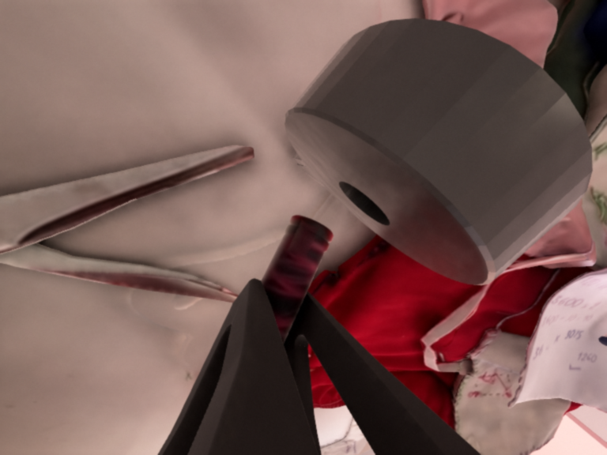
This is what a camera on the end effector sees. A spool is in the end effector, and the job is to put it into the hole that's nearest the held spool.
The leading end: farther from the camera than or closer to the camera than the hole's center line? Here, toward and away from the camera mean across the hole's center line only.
farther
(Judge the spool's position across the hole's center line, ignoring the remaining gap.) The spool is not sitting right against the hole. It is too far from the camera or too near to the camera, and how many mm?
Too far from the camera, by 8.4 mm.
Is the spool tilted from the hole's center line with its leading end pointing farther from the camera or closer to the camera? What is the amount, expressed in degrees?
farther, 14°
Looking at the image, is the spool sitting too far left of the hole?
Yes
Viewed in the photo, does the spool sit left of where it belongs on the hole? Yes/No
Yes
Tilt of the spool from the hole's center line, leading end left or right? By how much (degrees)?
left, 18°
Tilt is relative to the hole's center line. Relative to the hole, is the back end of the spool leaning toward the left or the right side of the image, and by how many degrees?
Toward the right side, 18 degrees
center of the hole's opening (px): [362, 203]
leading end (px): [313, 224]
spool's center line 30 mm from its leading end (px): [278, 298]
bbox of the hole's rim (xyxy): [338, 181, 389, 225]
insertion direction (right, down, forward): [0.67, -0.73, -0.10]
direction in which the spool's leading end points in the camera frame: [0.43, -0.89, 0.15]
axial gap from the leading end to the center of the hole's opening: 16.3 mm
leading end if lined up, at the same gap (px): [328, 240]
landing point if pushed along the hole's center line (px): [342, 192]
